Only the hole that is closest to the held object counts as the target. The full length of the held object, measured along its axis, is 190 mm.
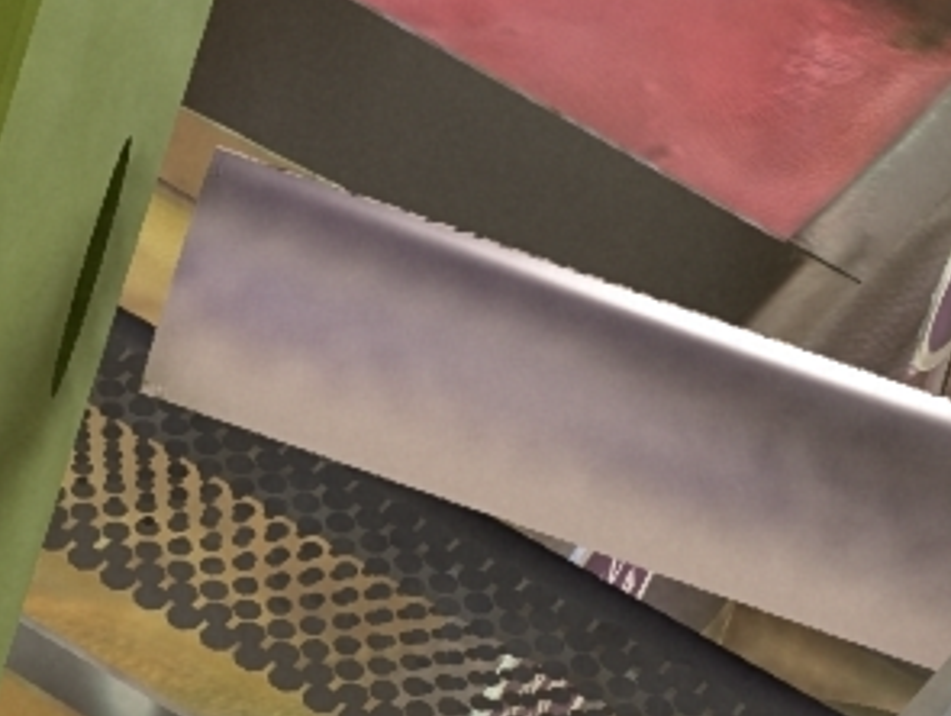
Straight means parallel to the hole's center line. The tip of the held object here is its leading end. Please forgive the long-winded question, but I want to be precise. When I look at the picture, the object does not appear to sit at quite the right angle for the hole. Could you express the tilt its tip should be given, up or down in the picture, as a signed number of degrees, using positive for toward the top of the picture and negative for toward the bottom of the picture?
+2°

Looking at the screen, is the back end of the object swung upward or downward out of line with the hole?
upward

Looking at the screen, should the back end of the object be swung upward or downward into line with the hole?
downward

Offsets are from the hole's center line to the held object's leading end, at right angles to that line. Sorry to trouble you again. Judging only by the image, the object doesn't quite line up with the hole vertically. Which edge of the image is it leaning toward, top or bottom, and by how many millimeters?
Top, 2 mm

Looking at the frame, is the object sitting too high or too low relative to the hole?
Too high

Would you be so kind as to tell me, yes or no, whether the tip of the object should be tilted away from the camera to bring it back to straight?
Yes

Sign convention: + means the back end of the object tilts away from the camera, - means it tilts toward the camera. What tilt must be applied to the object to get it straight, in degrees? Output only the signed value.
-6

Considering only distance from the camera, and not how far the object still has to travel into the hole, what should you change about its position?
Move it closer to the camera

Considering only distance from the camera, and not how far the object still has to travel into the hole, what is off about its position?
It is too far from the camera

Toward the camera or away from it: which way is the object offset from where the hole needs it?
Away
